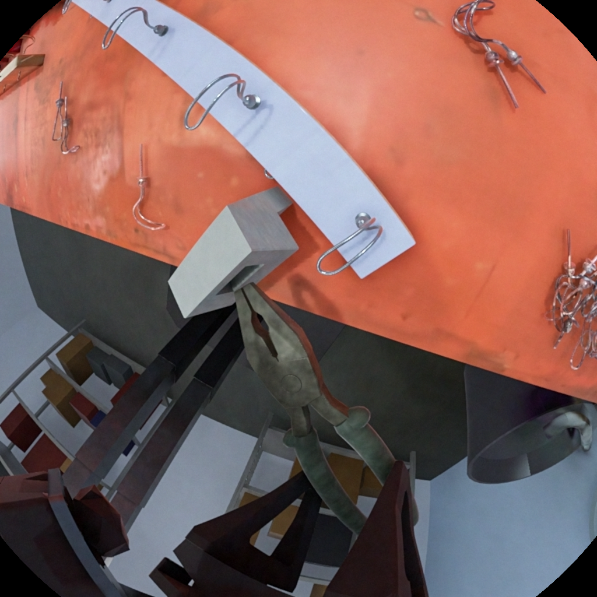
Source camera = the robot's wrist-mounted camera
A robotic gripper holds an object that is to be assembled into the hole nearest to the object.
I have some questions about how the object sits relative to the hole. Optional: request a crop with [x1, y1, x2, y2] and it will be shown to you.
[130, 220, 340, 430]
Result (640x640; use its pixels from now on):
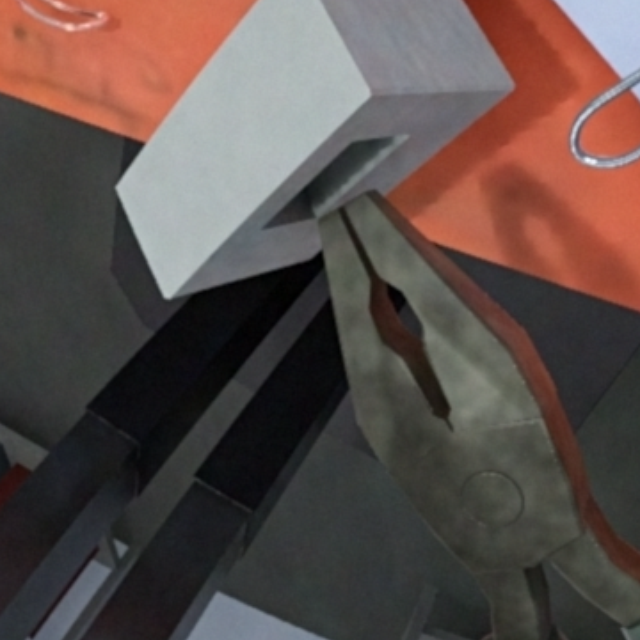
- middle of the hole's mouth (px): [333, 183]
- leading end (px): [346, 203]
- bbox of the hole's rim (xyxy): [258, 134, 412, 231]
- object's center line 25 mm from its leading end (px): [434, 366]
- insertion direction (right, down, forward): [-0.50, -0.86, 0.12]
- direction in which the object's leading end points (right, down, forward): [-0.47, -0.88, -0.05]
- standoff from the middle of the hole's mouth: 3 mm
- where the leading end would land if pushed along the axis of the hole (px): [335, 182]
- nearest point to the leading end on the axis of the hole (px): [344, 204]
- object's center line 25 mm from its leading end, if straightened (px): [437, 366]
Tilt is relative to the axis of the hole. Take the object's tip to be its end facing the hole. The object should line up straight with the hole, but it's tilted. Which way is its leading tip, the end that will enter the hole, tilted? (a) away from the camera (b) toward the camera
b
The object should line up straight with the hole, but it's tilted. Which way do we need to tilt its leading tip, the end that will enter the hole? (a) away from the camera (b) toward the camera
a
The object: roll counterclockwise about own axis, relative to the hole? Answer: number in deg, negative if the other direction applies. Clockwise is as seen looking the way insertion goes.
-17
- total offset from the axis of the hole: 0 mm
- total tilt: 10 degrees
